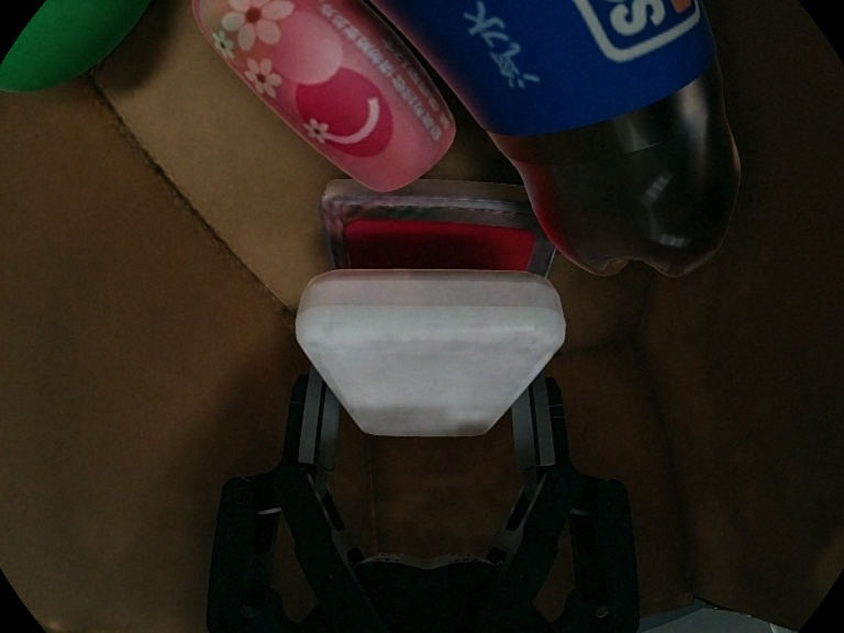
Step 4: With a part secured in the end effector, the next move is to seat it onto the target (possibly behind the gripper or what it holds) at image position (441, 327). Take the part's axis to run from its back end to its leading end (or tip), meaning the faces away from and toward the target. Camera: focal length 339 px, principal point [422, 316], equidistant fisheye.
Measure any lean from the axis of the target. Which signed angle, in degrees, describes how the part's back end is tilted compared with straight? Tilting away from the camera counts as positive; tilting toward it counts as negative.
+6°
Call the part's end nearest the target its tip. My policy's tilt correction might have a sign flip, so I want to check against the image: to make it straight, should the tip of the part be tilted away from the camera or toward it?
The tip should be tilted away from the camera.
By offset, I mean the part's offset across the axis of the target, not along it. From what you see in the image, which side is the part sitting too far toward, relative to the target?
The left
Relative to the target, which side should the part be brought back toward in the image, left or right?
Right
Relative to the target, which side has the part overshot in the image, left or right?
Left
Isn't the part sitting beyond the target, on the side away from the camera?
No
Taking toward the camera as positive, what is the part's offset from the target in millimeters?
12 mm
